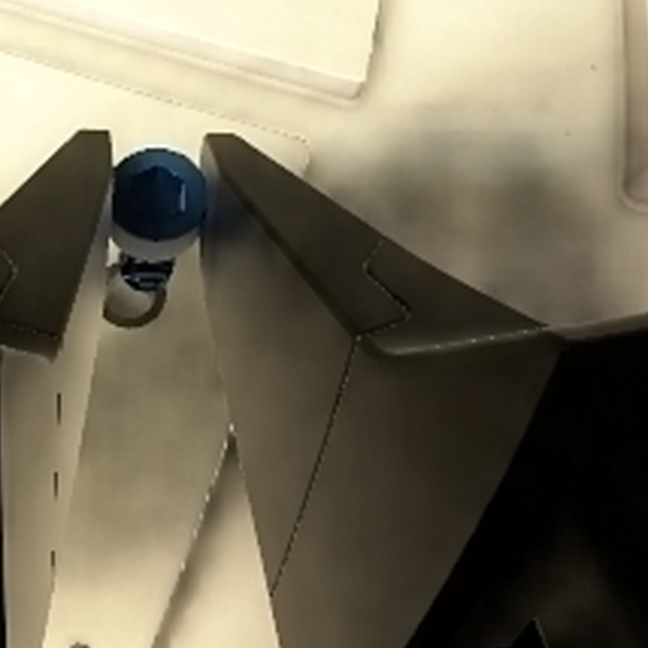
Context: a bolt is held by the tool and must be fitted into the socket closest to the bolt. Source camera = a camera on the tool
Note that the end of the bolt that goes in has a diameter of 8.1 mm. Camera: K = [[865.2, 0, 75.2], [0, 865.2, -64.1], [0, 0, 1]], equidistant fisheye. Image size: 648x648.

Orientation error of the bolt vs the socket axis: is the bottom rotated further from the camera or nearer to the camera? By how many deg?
Nearer, 1 degree
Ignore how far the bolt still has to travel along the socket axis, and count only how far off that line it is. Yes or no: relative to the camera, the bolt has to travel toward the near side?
No
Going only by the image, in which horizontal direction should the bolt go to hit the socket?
Leftward
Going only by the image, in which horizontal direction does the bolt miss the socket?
Rightward
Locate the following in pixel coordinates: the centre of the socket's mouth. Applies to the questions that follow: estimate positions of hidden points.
(129, 293)
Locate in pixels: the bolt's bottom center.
(146, 266)
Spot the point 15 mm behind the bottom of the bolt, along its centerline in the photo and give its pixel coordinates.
(151, 231)
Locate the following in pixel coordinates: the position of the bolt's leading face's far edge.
(149, 241)
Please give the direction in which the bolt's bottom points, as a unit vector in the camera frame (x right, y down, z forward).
[0.02, 0.65, 0.76]
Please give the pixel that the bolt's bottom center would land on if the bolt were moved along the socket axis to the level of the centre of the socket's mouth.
(140, 303)
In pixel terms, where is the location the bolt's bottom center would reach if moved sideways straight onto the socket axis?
(134, 255)
